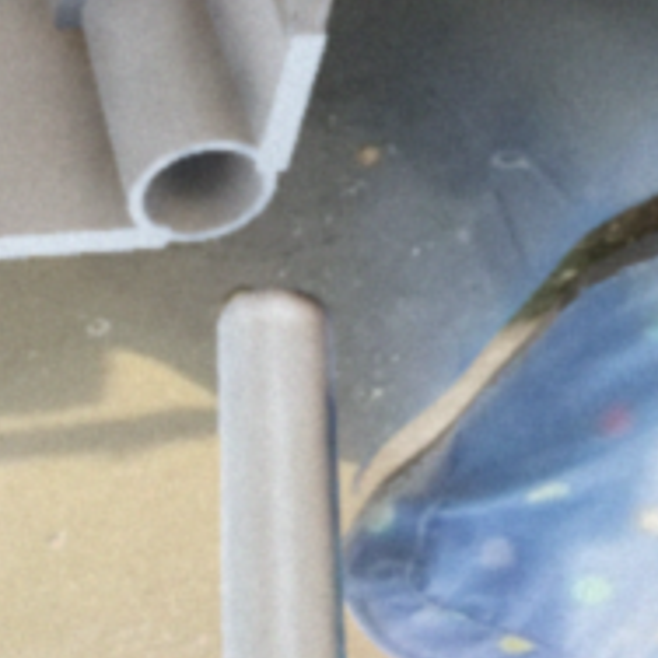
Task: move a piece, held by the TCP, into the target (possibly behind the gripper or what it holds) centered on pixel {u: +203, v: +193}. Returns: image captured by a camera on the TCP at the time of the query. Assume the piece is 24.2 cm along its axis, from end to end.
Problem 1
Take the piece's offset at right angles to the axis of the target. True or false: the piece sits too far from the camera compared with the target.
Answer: True

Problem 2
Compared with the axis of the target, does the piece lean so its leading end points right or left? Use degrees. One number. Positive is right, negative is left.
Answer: 12

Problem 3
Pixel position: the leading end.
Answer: (275, 321)

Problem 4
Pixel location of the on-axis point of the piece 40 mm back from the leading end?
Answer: (283, 603)

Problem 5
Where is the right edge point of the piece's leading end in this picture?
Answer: (332, 314)

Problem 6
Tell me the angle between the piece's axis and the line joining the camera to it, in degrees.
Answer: 55°

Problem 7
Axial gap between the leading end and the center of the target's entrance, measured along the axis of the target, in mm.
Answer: 9.4 mm

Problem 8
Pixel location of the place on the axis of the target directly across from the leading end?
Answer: (220, 254)

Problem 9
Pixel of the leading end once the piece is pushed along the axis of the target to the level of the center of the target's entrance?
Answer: (258, 261)

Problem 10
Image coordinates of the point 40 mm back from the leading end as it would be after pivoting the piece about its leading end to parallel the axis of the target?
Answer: (352, 595)
